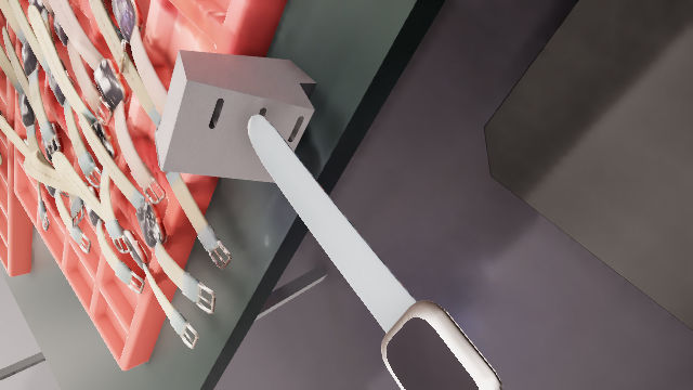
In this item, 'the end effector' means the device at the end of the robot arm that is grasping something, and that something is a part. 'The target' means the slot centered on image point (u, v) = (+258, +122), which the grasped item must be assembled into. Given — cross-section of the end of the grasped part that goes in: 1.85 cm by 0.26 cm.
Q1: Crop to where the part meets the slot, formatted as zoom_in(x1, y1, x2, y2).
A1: zoom_in(210, 40, 350, 180)
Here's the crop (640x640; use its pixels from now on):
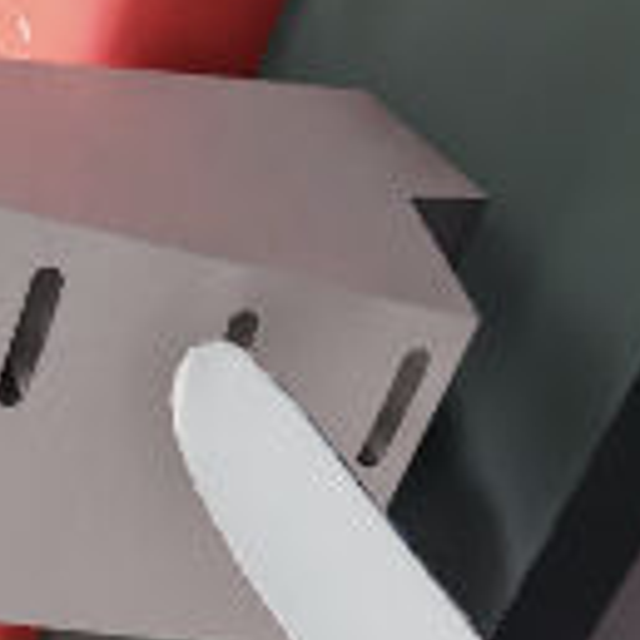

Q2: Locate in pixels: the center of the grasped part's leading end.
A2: (186, 369)

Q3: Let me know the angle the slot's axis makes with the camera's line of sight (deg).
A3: 37.8 degrees

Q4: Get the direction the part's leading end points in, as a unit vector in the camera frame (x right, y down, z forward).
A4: [-0.55, -0.67, 0.51]

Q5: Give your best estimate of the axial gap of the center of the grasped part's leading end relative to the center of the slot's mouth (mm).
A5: 6.8 mm

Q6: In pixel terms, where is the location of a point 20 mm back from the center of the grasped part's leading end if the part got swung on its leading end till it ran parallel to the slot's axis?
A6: (228, 472)

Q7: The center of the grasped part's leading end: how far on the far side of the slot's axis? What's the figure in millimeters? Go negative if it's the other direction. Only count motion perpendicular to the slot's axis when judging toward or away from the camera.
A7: -8.1

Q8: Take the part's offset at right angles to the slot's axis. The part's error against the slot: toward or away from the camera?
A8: Toward

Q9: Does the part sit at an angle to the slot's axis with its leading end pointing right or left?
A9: left

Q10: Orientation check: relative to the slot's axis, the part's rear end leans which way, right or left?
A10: right

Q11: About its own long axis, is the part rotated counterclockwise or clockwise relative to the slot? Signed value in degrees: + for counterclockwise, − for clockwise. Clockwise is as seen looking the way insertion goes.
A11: -0.9

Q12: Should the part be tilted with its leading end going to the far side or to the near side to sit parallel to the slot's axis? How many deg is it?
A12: far side, 4.9 degrees
